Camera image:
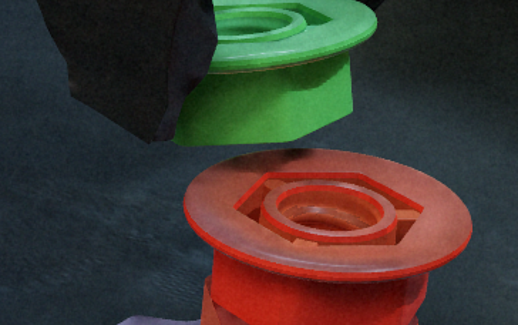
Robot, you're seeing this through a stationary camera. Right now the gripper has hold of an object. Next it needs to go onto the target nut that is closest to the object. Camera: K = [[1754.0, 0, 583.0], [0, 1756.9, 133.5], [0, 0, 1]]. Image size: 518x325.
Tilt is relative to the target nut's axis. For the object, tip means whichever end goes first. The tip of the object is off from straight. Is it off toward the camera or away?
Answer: toward
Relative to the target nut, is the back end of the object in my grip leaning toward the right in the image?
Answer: No
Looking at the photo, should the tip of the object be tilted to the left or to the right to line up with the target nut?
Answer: To the left.
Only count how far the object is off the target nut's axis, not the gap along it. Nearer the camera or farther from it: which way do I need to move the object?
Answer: Nearer the camera.
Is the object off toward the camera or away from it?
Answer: away
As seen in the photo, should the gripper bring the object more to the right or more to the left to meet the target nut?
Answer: It should bring it more to the right.
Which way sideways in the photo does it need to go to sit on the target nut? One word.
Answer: right
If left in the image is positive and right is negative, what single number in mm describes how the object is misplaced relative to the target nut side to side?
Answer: +11.1 mm
